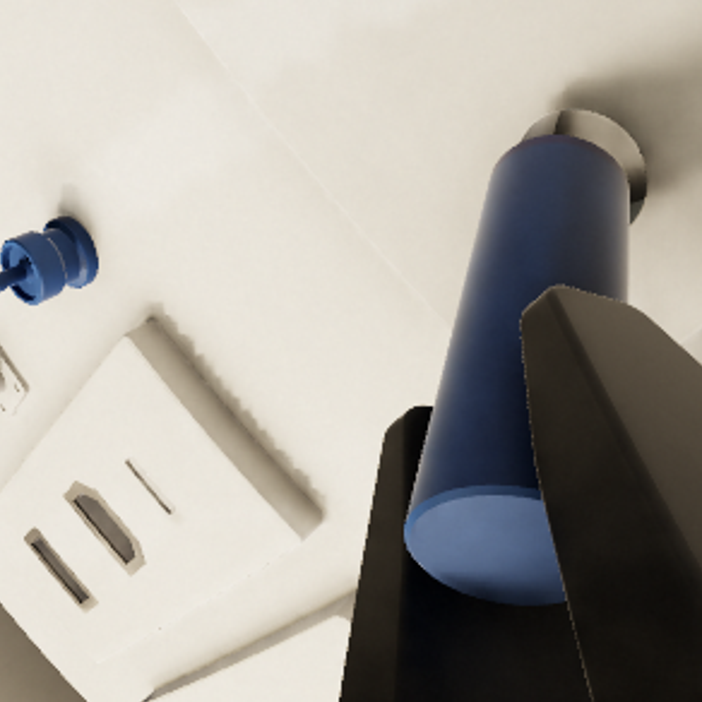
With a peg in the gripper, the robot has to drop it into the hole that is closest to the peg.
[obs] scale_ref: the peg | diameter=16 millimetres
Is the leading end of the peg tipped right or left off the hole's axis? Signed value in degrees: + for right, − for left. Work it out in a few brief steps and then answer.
Leading end at (558, 192)
30 mm back along its center line: (535, 379)
If it were straight, that would be at (438, 300)
The difference has a component of 86.1 px right
At about 10.79 px/mm, that's 86.1 / 10.79 = 8.0 mm
Its tail end leans asin(8.0 / 30) = 15° that way, so its leading end points left
Final answer: -15
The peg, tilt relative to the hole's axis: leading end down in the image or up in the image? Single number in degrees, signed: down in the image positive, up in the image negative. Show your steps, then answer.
Leading end at (558, 192)
30 mm back along its center line: (535, 379)
If it were straight, that would be at (438, 300)
The difference has a component of 73.2 px down in the image
At about 9.88 px/mm, that's 73.2 / 9.88 = 7.4 mm
Its tail end leans asin(7.4 / 30) = 14° that way, so its leading end points up in the image
Final answer: -14
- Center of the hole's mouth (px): (579, 177)
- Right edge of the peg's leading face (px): (629, 189)
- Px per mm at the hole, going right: 7.9
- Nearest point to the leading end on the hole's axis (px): (558, 195)
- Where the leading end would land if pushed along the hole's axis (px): (579, 174)
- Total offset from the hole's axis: 0.4 mm
